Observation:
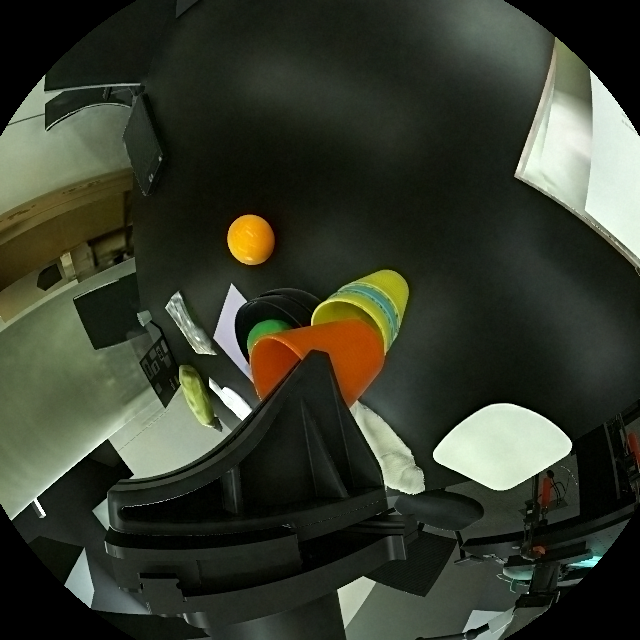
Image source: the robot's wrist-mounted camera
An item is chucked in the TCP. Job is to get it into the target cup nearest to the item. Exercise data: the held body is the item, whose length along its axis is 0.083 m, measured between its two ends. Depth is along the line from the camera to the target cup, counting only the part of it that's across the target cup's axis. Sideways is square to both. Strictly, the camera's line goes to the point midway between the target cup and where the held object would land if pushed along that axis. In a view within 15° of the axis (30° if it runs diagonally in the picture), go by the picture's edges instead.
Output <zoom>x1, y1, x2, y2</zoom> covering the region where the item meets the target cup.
<zoom>300, 250, 470, 420</zoom>
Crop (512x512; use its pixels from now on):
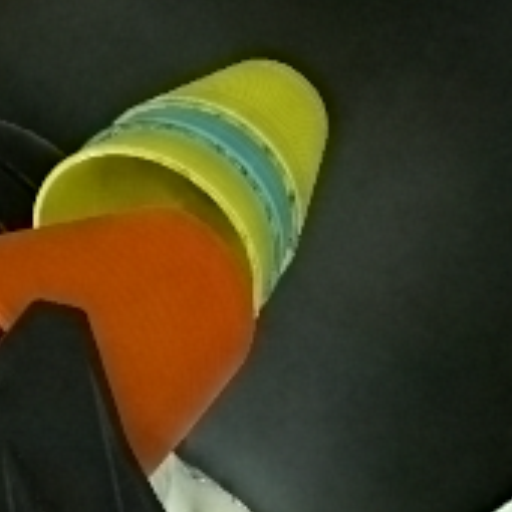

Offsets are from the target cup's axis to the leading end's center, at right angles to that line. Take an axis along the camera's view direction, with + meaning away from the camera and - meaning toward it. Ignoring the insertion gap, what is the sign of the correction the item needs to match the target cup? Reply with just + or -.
+

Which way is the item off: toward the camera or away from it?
Toward the camera, 9.6 mm.

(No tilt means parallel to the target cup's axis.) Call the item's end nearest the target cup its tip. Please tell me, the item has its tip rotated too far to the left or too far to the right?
Too far to the right.

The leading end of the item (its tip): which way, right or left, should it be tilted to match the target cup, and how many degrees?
Left, 14°

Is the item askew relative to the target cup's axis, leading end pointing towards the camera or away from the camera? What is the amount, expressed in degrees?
Away, 3°

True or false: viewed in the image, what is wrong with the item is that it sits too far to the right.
True

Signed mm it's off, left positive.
-13.9 mm
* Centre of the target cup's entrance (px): (139, 264)
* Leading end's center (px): (173, 297)
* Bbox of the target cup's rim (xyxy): [39, 153, 252, 360]
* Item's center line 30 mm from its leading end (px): (106, 338)
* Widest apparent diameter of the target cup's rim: 239 px
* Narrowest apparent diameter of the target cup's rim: 176 px
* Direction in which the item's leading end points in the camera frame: [0.68, -0.27, 0.69]
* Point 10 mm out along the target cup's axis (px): (124, 281)
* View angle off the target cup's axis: 43°
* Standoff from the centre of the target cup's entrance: 11.5 mm
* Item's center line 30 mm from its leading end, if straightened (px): (123, 360)
